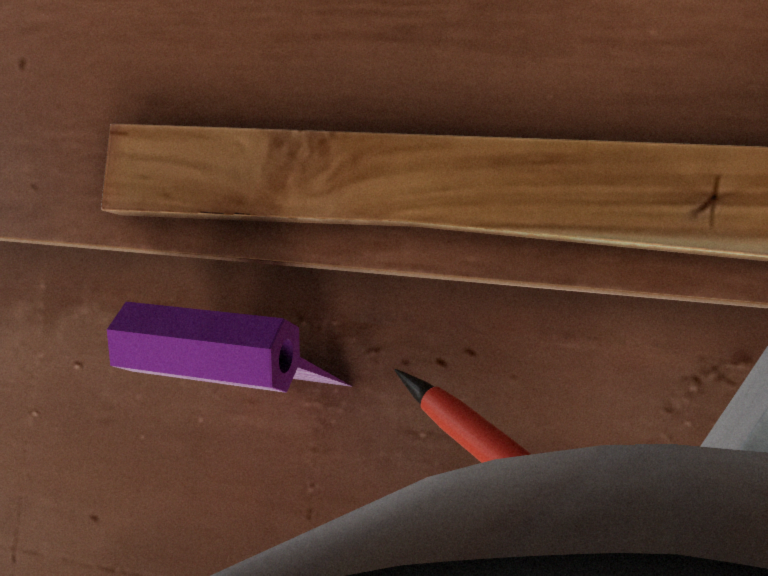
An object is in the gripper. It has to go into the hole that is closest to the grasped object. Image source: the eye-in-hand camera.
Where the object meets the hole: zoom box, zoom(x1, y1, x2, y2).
zoom(250, 180, 590, 520)
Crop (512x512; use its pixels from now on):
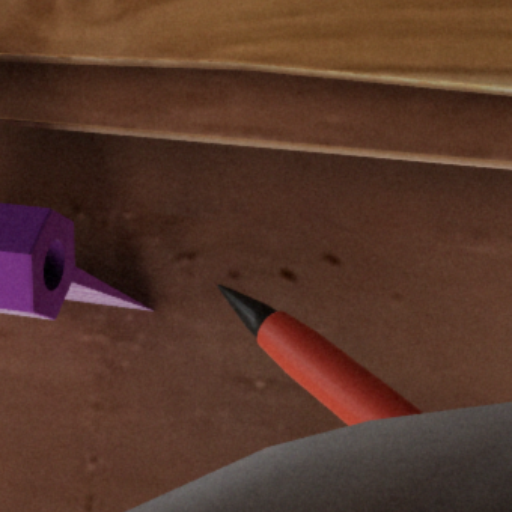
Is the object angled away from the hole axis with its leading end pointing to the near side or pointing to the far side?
far side
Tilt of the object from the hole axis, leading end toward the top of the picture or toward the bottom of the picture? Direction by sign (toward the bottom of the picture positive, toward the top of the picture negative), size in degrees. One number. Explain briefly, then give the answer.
Leading end at (218, 285)
30 mm back along its center line: (339, 382)
If it were straight, that would be at (384, 305)
The difference has a component of 79.7 px toward the bottom of the picture
At about 5.95 px/mm, that's 79.7 / 5.95 = 13.4 mm
Its back end leans asin(13.4 / 30) = 27° that way, so its leading end points toward the top of the picture
So: -27
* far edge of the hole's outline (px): (64, 266)
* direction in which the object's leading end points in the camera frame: [-0.66, -0.47, 0.59]
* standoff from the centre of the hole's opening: 31.7 mm
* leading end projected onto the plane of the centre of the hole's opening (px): (57, 265)
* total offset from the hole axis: 1.5 mm
